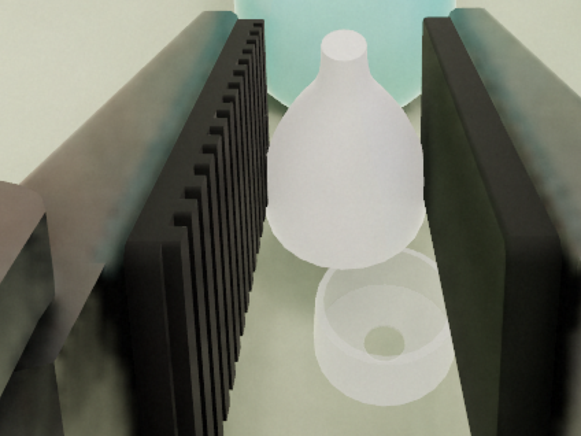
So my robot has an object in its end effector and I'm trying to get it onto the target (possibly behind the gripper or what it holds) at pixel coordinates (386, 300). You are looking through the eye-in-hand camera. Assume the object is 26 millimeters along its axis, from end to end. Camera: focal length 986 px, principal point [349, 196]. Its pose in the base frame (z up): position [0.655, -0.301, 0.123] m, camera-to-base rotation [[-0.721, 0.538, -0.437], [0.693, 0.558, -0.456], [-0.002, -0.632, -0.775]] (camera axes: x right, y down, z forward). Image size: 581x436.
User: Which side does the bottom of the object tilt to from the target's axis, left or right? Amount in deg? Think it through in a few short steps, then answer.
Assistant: Bottom at [345, 203]
20 mm back along its center line: [345, 87]
If it were straight, that would be at [344, 85]
The difference has a component of 0.5 px right
At about 9.46 px/mm, that's 0.5 / 9.46 = 0.1 mm
Its top leans asin(0.1 / 20) = 0° that way
Answer: 0 degrees
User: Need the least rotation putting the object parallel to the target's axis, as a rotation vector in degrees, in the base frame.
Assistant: [1, 0, 0]
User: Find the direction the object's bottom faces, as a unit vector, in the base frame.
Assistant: [-0.01, -0.01, -1.00]
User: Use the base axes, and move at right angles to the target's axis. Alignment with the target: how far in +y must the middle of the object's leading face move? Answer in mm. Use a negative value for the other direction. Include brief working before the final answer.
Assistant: Move right ≈ 5.5 mm, along [-0.70, 0.71, 0.00]
Move away from the camera ≈ -2.1 mm, along [-0.71, -0.70, 0.00]
y: 5.5 × 0.71 + -2.1 × -0.7 = 5.4 mm
Answer: 5.4
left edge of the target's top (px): [314, 299]
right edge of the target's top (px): [458, 302]
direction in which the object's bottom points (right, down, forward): [0.00, 0.62, 0.78]
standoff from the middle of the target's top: 18.1 mm
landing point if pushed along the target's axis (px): [346, 286]
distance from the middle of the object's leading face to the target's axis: 5.9 mm
